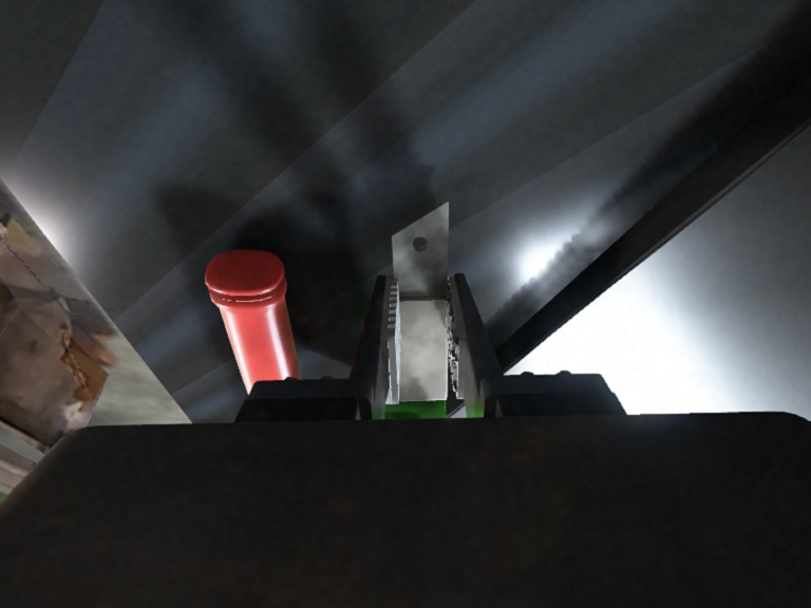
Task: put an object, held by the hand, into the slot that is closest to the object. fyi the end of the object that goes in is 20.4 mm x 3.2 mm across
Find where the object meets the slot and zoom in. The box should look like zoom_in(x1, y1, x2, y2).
zoom_in(290, 210, 530, 450)
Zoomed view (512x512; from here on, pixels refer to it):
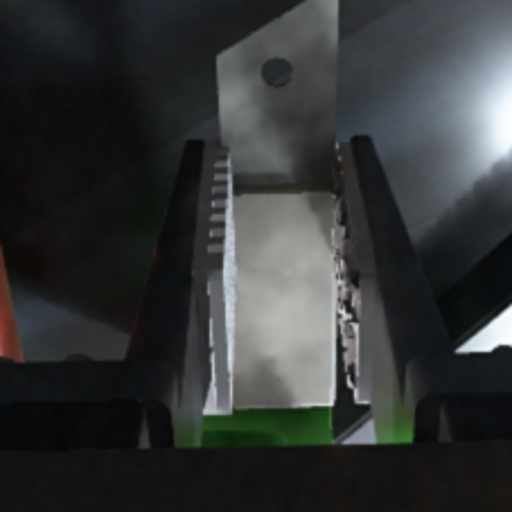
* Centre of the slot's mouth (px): (229, 444)
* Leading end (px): (281, 407)
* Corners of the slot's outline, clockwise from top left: (171, 428), (287, 432), (288, 460), (170, 457)
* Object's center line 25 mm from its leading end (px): (282, 307)
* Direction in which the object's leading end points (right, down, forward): [0.01, 0.83, 0.55]
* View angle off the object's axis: 44 deg
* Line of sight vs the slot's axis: 23 deg
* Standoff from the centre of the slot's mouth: 8.4 mm
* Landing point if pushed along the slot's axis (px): (276, 425)
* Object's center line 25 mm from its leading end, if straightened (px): (299, 346)

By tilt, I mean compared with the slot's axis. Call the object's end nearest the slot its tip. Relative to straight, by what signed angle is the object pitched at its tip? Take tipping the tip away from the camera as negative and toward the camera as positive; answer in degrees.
+18°

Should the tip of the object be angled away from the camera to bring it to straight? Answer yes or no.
yes

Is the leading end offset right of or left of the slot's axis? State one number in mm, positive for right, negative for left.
8.0

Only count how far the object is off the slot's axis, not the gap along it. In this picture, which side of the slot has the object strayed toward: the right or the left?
It has strayed toward the right.

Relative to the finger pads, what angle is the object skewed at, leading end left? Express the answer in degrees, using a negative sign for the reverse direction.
1

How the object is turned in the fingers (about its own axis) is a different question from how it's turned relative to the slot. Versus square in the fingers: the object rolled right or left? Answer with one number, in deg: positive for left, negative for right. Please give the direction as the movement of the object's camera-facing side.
-1

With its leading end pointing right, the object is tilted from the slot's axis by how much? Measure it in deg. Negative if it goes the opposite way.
10

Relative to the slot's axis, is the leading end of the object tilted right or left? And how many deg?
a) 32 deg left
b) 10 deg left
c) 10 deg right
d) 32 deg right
c

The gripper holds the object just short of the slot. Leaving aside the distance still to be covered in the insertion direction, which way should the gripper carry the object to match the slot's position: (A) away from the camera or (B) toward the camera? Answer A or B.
B

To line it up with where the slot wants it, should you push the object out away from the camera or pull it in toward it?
Pull in
